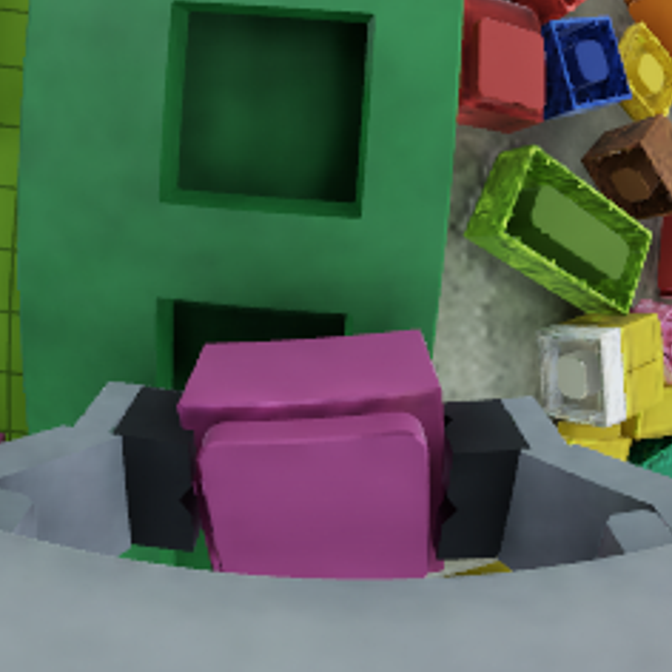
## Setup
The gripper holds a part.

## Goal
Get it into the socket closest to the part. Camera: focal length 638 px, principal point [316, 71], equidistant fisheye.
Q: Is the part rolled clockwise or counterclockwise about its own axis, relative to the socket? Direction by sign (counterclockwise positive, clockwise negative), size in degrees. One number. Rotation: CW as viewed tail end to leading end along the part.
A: 9

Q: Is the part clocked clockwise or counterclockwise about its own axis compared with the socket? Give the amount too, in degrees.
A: 9° counterclockwise

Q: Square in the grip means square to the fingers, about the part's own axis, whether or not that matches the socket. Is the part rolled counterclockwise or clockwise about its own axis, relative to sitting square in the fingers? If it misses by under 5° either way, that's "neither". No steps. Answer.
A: Counterclockwise

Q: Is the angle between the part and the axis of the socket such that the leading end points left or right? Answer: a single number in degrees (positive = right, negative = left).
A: 1

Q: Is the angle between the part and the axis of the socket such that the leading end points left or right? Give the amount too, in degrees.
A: 1° right

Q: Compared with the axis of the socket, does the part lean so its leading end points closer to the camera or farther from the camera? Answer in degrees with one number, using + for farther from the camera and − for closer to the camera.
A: -2

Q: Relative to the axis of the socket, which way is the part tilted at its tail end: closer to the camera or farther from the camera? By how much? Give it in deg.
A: 2° farther

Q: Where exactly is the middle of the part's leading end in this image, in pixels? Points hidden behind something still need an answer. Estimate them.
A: [320, 428]

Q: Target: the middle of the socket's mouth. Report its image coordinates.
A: [249, 394]

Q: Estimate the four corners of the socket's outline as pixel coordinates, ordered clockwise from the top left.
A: [155, 296], [353, 314], [337, 476], [156, 458]

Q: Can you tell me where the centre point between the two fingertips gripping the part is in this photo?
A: [319, 437]

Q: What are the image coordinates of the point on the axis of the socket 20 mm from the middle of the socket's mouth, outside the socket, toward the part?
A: [235, 455]

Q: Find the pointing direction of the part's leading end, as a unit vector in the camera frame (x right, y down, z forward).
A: [0.01, 0.00, 1.00]

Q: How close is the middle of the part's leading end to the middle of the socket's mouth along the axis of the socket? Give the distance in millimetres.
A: 11.0 mm

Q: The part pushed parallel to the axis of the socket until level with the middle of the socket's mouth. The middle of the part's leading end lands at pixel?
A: [320, 396]
